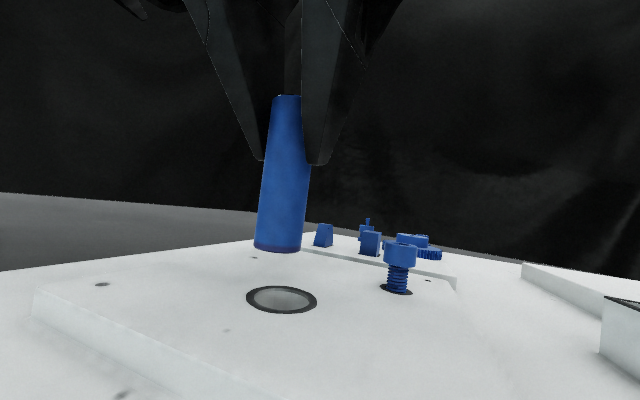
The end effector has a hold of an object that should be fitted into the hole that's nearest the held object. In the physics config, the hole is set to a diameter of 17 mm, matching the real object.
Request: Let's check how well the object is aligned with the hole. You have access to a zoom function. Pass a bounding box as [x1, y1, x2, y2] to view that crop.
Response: [130, 10, 470, 350]
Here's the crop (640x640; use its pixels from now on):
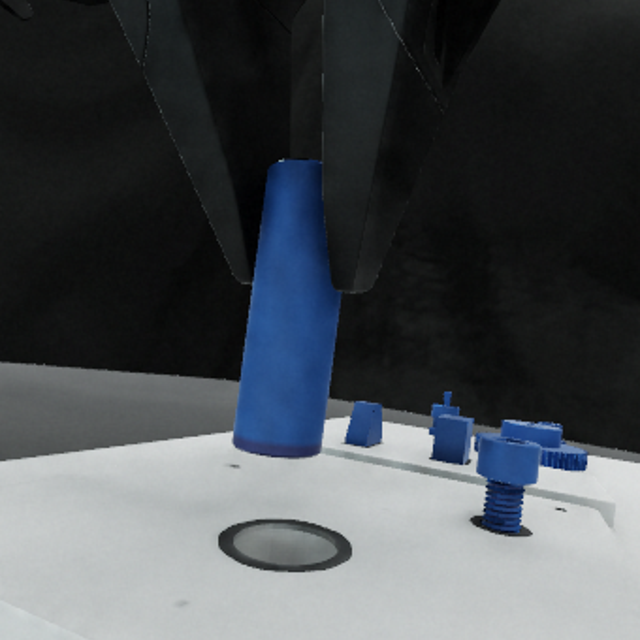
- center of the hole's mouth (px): (286, 542)
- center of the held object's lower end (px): (276, 448)
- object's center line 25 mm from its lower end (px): (295, 312)
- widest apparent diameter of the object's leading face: 90 px
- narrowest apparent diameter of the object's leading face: 17 px
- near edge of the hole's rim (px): (285, 564)
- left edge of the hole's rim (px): (233, 537)
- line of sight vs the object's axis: 79°
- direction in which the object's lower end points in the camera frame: [-0.13, 0.99, -0.02]
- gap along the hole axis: 13 mm
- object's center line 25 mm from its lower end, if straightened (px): (294, 312)
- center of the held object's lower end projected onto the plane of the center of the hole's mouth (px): (267, 523)

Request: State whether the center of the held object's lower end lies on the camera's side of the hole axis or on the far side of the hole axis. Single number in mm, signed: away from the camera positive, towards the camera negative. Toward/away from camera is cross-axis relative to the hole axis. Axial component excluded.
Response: +8

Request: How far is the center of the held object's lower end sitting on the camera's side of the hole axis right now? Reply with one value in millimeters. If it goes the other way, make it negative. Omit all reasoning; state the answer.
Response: -8

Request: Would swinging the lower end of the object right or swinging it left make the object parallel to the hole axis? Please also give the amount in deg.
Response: 0°

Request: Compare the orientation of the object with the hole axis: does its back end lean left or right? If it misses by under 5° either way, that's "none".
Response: none
